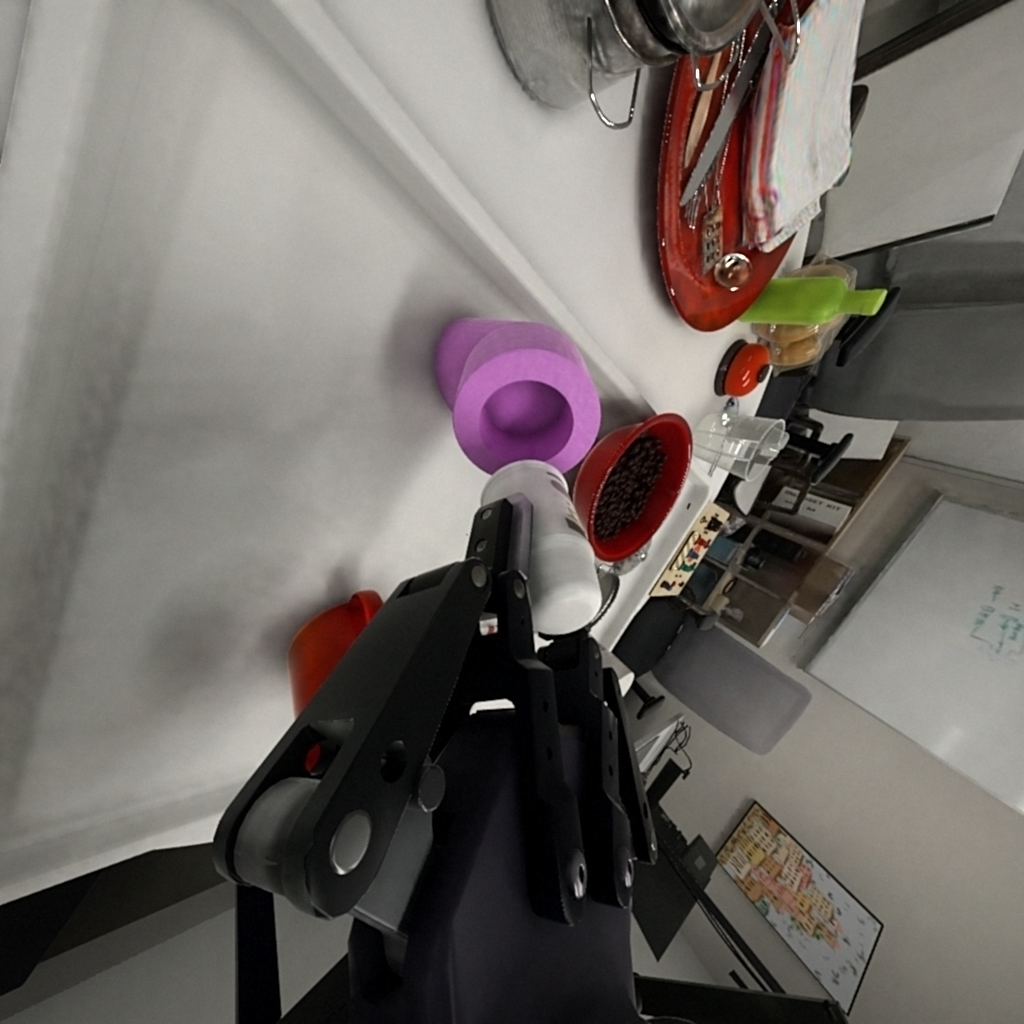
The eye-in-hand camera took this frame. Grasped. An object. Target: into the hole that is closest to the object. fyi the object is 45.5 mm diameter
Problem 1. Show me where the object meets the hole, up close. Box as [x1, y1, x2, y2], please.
[320, 290, 740, 710]
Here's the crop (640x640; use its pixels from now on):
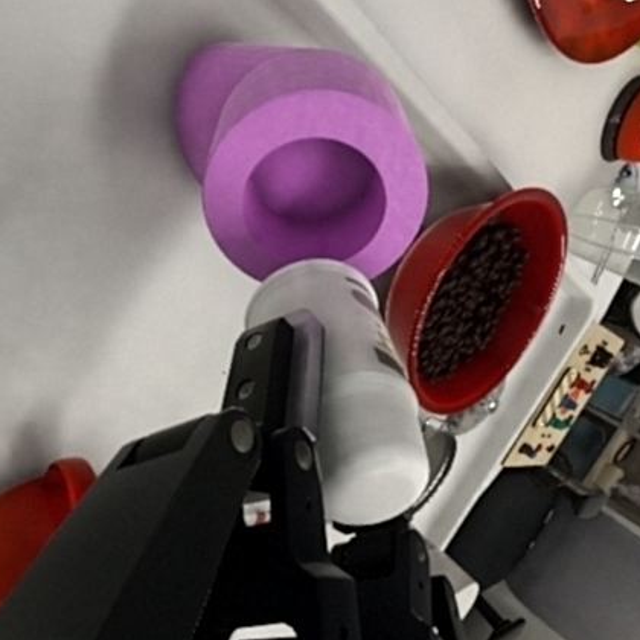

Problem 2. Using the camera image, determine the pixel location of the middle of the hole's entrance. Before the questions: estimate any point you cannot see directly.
(313, 209)

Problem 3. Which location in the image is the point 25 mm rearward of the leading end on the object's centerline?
(328, 365)

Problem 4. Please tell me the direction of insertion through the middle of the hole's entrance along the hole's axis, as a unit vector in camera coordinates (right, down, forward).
[0.01, -0.70, 0.71]

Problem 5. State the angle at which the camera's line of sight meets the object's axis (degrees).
37

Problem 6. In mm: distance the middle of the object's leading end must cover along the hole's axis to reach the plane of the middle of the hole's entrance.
19.4 mm

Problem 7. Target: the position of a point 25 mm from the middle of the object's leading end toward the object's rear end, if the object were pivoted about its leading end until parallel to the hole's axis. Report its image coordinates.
(312, 373)

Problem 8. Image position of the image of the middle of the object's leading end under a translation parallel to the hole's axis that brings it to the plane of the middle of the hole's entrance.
(309, 282)

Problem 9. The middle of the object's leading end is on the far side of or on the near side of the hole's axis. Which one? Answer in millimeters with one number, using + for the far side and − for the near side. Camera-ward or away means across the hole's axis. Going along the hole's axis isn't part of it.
30.1

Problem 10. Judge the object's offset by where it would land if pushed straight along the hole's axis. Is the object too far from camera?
Yes

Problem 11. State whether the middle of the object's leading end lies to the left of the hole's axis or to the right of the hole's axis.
left

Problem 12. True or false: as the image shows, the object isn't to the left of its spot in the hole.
False

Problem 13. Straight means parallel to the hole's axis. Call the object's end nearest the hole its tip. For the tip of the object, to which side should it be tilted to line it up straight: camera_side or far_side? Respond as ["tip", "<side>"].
["tip", "camera_side"]

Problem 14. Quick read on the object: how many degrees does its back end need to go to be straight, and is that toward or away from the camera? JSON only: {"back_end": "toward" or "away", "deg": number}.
{"back_end": "away", "deg": 6}
